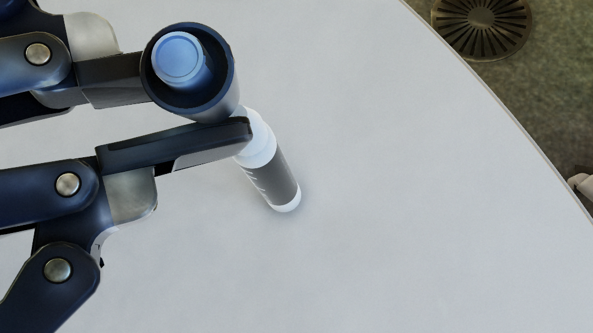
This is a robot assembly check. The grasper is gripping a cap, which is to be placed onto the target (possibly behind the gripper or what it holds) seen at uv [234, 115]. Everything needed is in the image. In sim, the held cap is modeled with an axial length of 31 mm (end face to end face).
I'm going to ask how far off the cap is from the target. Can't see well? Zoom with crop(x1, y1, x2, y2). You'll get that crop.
crop(70, 0, 290, 220)
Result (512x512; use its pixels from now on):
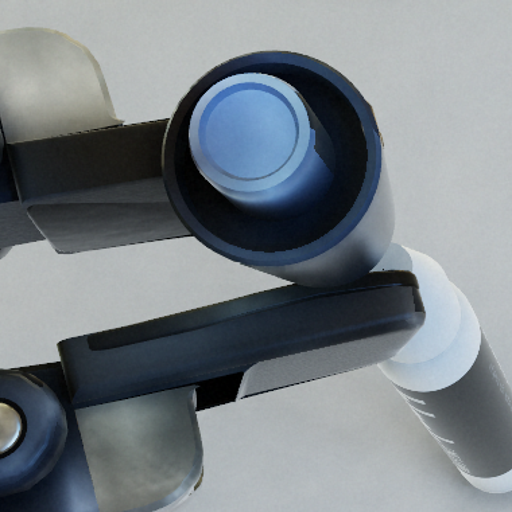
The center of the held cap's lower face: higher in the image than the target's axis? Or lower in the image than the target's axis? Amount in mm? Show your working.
Lower end at [325, 219], target at [383, 269]
Gap along the axis ≈ 26.4 mm
Pushed straight on, it lands at [383, 306]
Its miss has a component of 37.0 px toward the bottom of the picture
Scale that way ≈ 7.05 px/mm
Offset = 37.0 / 7.05 = 5.2 mm
Answer: Lower, 5.2 mm
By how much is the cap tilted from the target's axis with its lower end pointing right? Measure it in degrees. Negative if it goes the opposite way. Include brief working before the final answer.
Lower end at [325, 219]
30 mm back along its center line: [250, 133]
If it were straight, that would be at [216, 59]
The difference has a component of 36.7 px right
At about 12.02 px/mm, that's 36.7 / 12.02 = 3.1 mm
Its upper end leans asin(3.1 / 30) = 6° that way, so its lower end points left
Answer: -6
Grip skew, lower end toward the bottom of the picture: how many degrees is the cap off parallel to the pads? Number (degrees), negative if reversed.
-1
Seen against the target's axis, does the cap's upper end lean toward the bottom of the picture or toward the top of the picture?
Down
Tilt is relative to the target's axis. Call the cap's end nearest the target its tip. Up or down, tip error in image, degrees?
Up 13°
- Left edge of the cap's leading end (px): [253, 221]
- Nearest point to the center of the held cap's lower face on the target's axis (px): [324, 175]
